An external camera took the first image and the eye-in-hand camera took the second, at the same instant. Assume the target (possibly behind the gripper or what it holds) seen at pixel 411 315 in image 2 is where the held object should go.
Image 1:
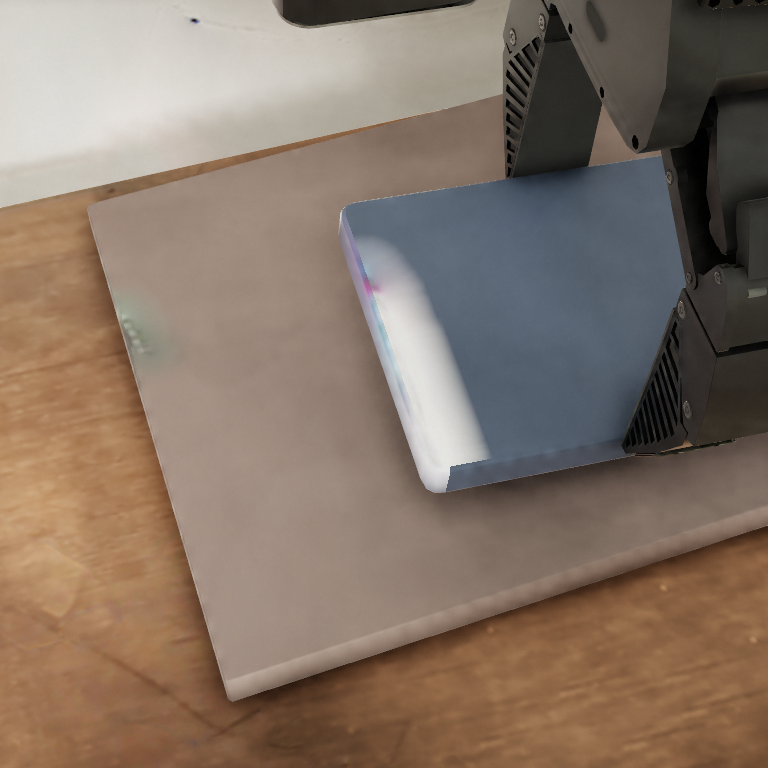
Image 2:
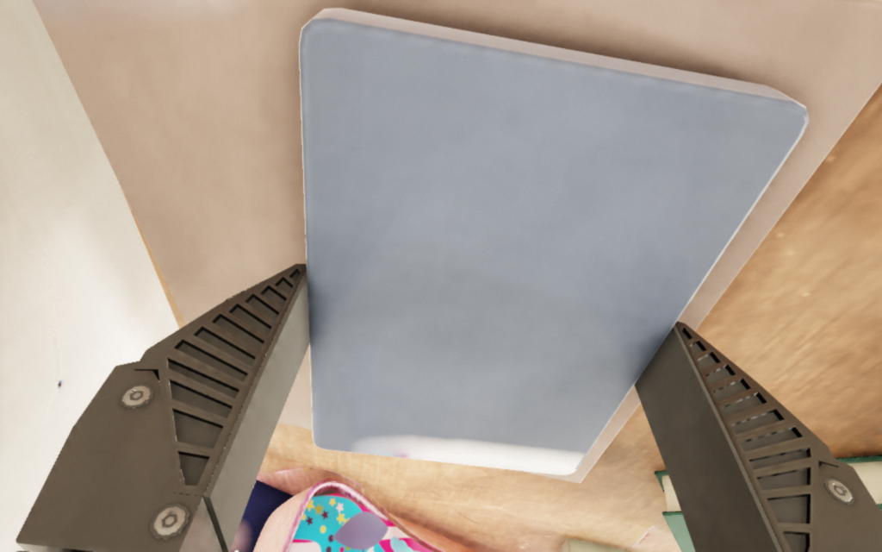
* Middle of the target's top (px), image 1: x=484, y=319
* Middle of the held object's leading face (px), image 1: x=602, y=317
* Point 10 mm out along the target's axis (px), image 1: x=484, y=299
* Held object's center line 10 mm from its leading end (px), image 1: x=608, y=298
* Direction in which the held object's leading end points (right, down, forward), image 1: [-0.10, 0.57, 0.82]
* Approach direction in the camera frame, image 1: [0.03, 0.63, 0.78]
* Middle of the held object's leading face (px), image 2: x=484, y=303
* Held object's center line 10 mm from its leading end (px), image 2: x=486, y=326
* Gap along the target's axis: 15.3 mm
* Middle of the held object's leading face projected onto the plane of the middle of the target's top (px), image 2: x=488, y=270
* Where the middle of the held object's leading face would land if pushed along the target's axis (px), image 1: x=599, y=348
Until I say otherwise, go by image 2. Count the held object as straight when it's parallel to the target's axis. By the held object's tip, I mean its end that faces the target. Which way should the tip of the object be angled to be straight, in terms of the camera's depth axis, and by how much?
Toward the camera, 6°
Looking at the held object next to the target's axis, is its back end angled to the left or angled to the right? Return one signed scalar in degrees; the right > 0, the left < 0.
6
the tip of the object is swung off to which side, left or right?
left
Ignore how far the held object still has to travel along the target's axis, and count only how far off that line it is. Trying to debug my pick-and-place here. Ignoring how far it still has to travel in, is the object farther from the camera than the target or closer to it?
Closer
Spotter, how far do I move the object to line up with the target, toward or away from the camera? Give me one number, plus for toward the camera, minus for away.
-31.1 mm
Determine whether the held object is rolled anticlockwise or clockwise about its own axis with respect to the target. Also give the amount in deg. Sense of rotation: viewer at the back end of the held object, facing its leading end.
Clockwise, 3 deg
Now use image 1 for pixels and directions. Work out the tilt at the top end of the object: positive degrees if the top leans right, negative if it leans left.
+8°
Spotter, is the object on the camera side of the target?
Yes
